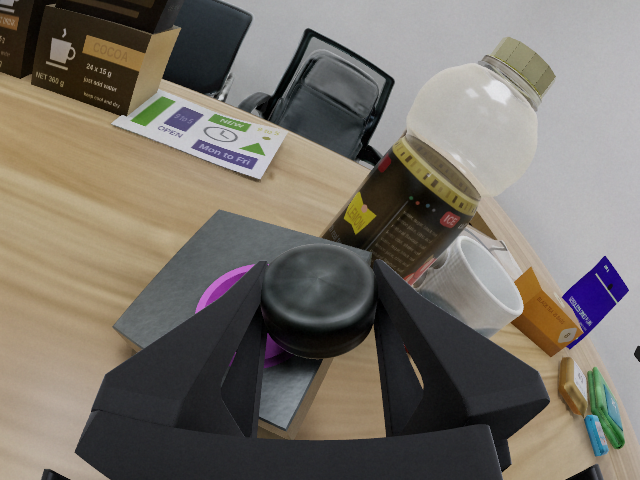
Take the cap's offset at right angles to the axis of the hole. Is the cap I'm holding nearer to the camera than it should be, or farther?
It's nearer than it should be.

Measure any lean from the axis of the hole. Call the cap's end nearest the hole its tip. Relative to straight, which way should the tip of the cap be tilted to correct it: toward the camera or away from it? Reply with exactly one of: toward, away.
away

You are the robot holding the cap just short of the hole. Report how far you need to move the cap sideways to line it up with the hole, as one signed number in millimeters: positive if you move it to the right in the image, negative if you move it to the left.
-25.1 mm

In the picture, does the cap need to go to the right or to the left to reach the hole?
It needs to go to the left.

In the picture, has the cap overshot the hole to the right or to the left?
It has overshot to the right.

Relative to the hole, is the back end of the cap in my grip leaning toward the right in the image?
Yes

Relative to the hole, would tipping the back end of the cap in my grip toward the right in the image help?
No

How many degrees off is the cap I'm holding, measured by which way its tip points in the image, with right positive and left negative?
-2°
